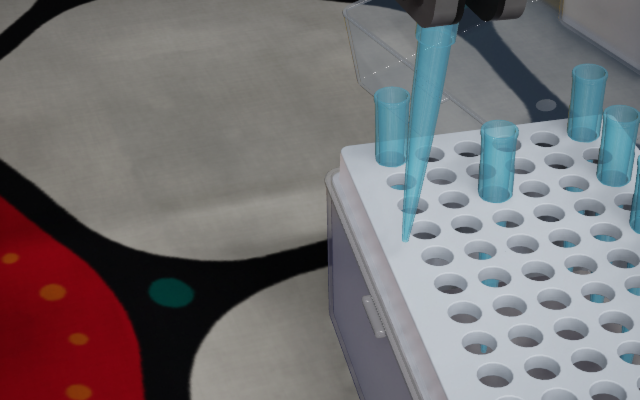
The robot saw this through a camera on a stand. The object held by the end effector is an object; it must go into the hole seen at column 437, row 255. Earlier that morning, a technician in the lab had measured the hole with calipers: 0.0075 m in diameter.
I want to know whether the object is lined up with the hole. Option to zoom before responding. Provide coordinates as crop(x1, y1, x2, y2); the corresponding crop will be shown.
crop(320, 80, 540, 300)
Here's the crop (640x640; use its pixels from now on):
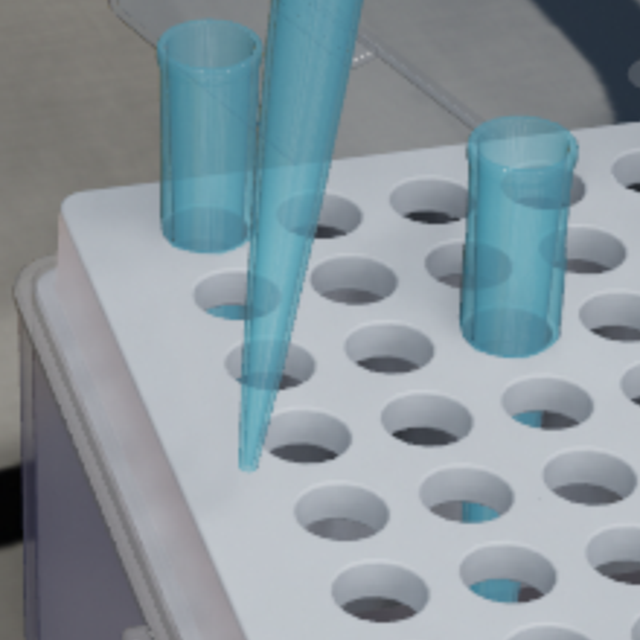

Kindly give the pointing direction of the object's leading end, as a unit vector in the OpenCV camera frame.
[-0.09, 0.83, 0.55]

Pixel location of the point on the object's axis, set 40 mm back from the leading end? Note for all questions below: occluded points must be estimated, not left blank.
(313, 25)

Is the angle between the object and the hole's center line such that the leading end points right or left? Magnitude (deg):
left, 5°

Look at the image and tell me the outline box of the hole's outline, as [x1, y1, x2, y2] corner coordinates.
[295, 482, 388, 539]

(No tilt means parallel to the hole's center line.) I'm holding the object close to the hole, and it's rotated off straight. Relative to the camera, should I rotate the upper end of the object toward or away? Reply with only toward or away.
toward

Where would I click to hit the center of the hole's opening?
(341, 510)

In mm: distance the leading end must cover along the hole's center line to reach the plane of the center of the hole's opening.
7.3 mm

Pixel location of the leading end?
(247, 467)

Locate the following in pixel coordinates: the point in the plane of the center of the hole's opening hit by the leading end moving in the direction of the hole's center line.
(244, 539)

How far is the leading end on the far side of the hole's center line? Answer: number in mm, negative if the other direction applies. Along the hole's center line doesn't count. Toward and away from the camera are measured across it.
-4.5

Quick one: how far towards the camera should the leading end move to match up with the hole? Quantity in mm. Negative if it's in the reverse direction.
-4.5
